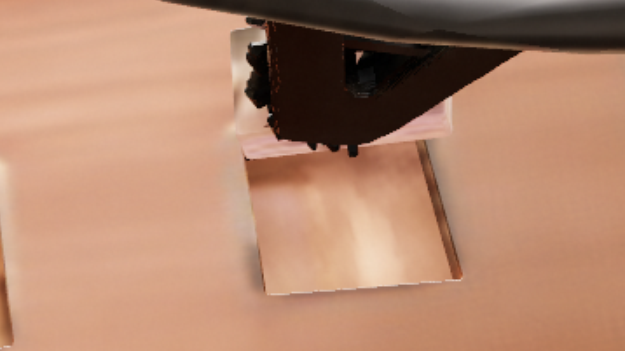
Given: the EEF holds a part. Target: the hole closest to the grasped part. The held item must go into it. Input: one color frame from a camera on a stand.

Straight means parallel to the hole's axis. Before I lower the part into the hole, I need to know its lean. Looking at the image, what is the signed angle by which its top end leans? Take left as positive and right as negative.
12°

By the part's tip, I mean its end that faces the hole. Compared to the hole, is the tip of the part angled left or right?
Right.

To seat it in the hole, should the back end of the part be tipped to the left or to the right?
right

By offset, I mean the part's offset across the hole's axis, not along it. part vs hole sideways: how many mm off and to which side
0.7 mm, right

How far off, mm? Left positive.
-0.7 mm
